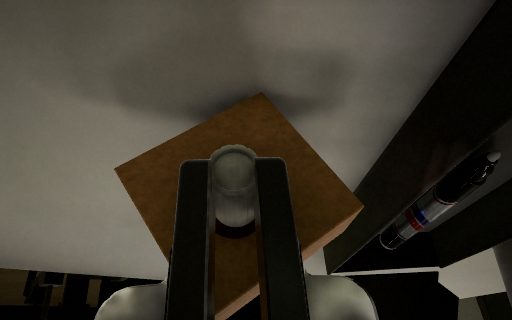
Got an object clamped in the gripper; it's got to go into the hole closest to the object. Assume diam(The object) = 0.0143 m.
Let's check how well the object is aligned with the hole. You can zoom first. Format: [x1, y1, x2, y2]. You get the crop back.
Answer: [150, 100, 320, 270]
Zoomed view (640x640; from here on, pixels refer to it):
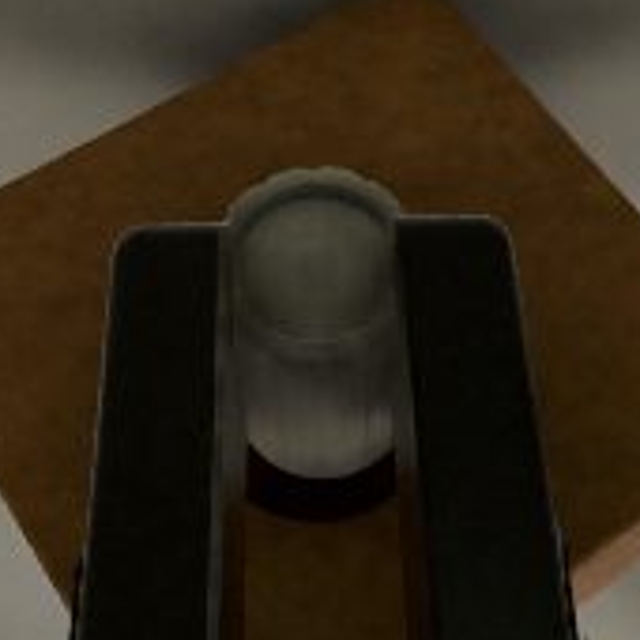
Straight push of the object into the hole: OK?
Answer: No. Swing the object's tail end 6° farther from the camera, pivoting on its leading end. Then slide it straight in.
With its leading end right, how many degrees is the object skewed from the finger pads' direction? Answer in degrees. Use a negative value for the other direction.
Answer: 1
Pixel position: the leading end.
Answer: (323, 392)
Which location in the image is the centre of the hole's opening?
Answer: (317, 406)
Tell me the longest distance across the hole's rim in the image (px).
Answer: 236 px
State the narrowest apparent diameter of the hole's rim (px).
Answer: 220 px
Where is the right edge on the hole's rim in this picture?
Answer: (435, 404)
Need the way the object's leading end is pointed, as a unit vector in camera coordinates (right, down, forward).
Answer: [-0.04, 0.40, 0.91]
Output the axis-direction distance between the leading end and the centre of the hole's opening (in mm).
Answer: 3 mm
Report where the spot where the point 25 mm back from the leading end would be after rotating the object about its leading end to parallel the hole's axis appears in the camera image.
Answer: (323, 242)
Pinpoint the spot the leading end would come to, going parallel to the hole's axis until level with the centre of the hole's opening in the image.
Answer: (323, 404)
